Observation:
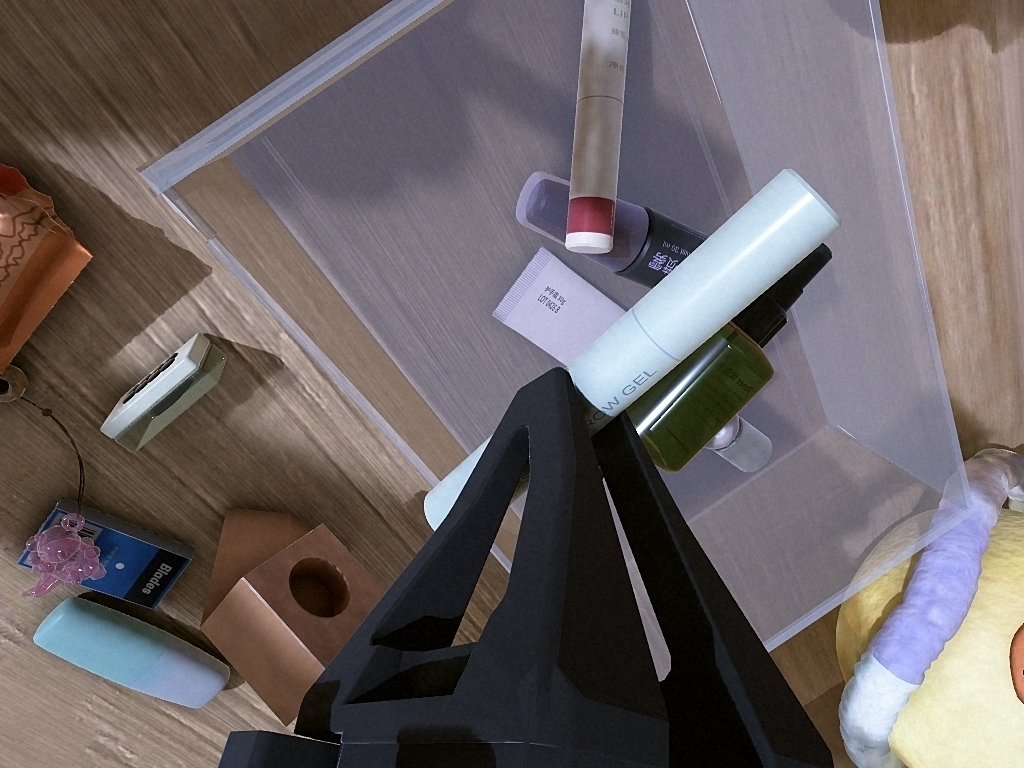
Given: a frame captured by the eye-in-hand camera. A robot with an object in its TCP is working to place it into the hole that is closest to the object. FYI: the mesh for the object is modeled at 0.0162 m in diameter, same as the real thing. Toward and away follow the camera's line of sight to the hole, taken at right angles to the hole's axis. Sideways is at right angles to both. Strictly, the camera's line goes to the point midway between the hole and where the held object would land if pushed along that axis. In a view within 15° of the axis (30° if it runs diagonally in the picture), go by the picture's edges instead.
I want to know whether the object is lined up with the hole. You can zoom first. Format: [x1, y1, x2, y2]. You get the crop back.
[170, 408, 530, 768]
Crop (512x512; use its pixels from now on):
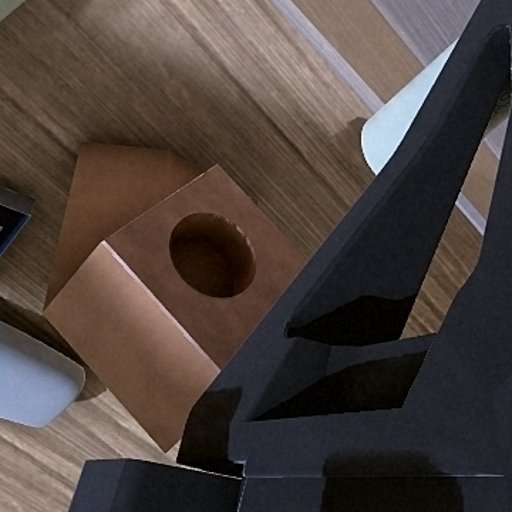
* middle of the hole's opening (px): (214, 253)
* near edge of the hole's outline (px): (185, 281)
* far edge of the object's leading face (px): (414, 133)
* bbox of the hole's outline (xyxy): [169, 212, 256, 297]
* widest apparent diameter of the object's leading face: 89 px
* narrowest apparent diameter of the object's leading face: 58 px
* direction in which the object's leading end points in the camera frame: [-0.64, 0.62, 0.46]
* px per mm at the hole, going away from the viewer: 3.6
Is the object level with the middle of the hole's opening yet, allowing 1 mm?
no
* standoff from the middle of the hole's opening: 60.5 mm
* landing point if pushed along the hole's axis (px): (226, 325)
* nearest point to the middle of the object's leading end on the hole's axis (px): (371, 84)
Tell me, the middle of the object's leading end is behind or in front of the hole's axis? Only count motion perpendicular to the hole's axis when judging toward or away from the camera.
in front
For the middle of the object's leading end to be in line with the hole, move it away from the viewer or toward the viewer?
away
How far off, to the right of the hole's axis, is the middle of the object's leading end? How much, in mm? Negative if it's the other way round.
12.7
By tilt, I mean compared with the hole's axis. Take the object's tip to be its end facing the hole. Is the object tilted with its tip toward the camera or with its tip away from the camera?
It's tilted 5° with its tip away from the camera.
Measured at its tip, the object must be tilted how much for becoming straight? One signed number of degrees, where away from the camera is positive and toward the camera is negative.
-5°
